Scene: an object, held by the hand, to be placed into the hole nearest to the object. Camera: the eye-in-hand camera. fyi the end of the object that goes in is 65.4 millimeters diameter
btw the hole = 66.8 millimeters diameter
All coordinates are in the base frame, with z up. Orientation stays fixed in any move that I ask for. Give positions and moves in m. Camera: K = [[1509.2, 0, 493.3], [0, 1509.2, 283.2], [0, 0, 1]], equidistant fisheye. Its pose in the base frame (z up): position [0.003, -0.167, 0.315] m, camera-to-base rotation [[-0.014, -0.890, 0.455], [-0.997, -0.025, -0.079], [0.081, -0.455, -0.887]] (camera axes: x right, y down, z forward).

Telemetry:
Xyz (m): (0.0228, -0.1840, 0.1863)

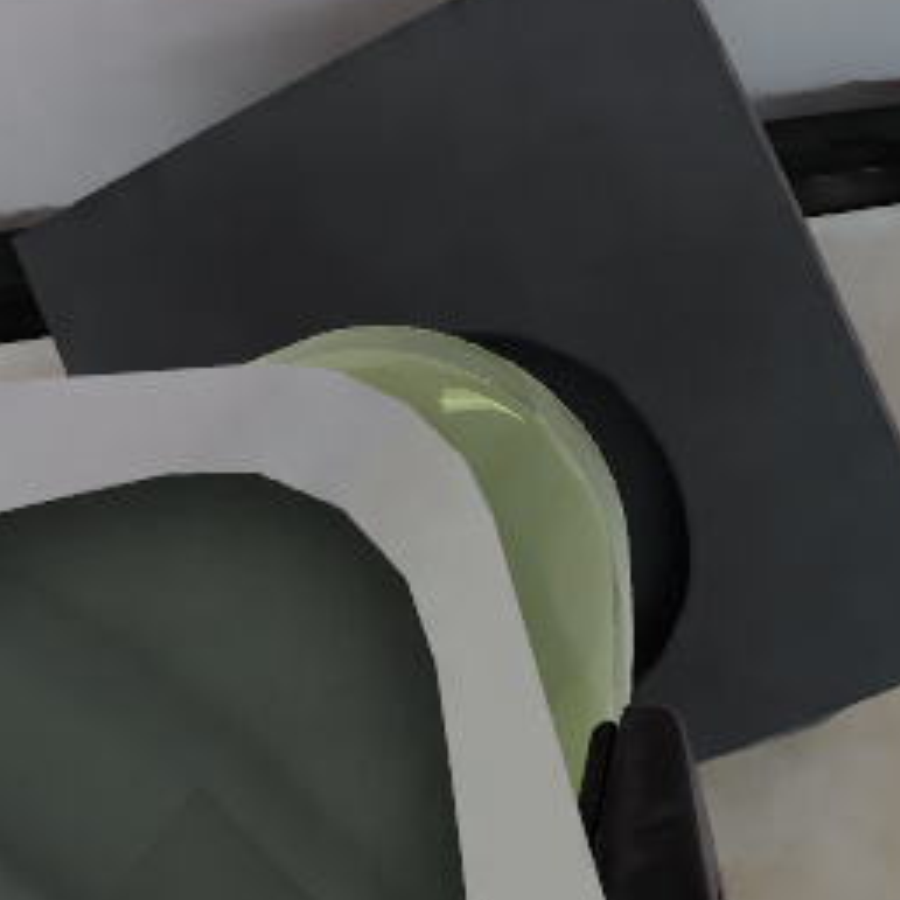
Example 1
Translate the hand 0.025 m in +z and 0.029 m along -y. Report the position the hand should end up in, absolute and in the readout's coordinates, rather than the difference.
(0.0228, -0.2130, 0.2113)

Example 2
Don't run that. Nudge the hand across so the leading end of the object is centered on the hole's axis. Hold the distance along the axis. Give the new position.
(0.0162, -0.1865, 0.1832)
